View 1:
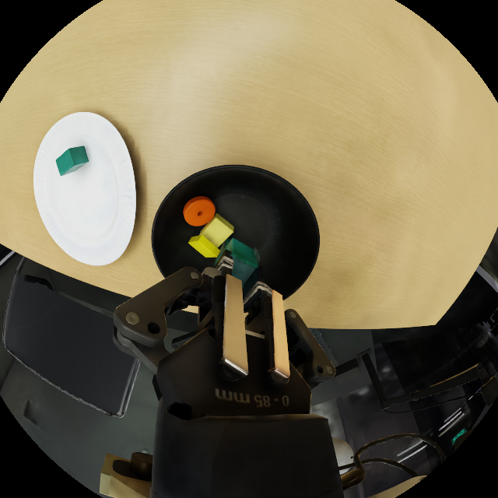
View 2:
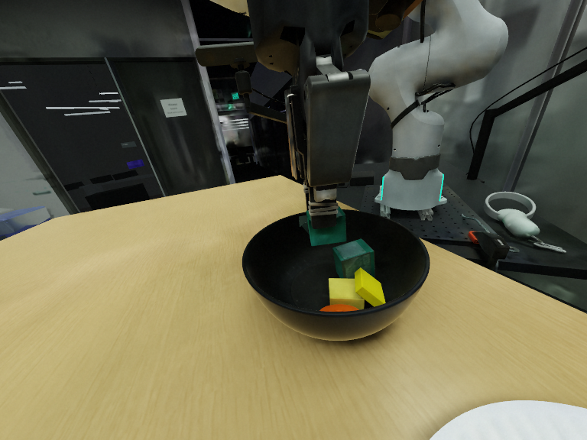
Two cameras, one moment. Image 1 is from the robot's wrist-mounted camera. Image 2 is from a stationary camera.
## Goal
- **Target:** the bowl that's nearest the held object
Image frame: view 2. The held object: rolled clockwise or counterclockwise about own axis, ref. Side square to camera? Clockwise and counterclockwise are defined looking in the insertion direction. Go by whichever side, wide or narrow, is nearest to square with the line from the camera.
Counterclockwise
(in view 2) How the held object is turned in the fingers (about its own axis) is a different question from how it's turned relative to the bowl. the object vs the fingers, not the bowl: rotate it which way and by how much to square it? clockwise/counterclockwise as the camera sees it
counterclockwise, 3.4°
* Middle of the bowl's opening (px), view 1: [235, 255]
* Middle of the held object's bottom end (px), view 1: [234, 256]
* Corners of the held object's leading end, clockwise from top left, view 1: [233, 236], [256, 249], [236, 274], [214, 263]
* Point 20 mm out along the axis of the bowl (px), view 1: [234, 267]
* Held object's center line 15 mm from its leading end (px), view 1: [235, 265]
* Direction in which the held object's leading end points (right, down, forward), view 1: [-0.08, -0.50, 0.86]
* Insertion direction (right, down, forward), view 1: [-0.04, -0.51, 0.86]
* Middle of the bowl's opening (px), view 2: [326, 240]
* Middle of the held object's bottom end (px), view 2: [326, 237]
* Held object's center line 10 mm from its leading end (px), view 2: [325, 229]
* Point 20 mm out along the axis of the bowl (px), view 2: [325, 222]
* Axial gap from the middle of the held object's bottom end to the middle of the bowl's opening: 3.0 mm
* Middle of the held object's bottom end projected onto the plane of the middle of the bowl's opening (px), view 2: [326, 240]
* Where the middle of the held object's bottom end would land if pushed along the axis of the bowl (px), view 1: [235, 254]
